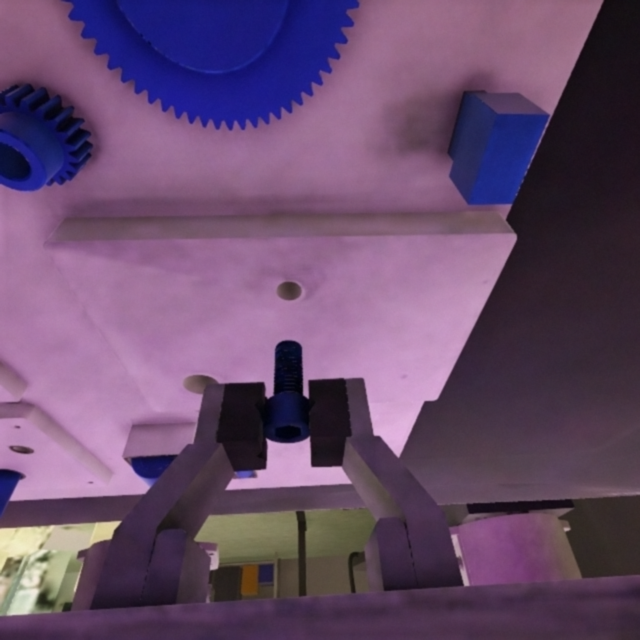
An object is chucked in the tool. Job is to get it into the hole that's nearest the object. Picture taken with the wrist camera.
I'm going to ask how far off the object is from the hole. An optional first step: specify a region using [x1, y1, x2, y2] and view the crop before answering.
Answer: [150, 180, 390, 420]
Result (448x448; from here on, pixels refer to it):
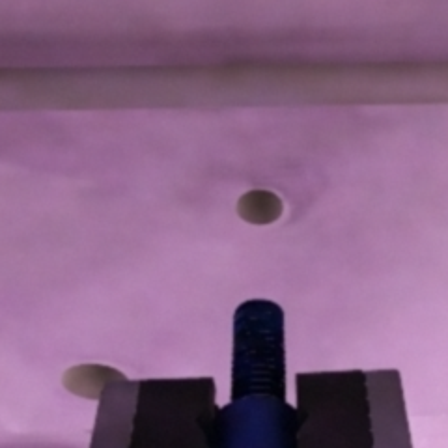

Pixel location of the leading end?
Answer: (258, 313)

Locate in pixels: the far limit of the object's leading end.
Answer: (258, 329)

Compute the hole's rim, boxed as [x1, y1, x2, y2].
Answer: [236, 190, 282, 224]

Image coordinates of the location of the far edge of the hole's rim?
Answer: (259, 224)

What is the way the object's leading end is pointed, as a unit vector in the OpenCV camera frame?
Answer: [-0.05, -0.71, 0.70]

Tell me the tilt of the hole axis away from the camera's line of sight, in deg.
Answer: 43

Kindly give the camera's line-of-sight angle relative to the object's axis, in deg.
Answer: 50

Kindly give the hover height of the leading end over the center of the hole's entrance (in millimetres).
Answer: 27

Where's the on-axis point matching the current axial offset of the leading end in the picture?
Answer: (258, 319)

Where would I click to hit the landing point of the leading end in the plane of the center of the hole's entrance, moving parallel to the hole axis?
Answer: (259, 201)

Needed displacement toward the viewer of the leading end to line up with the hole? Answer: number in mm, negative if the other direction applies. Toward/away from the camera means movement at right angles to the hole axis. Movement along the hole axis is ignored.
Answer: -2

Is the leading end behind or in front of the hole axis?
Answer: in front

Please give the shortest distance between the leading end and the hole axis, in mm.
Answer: 2
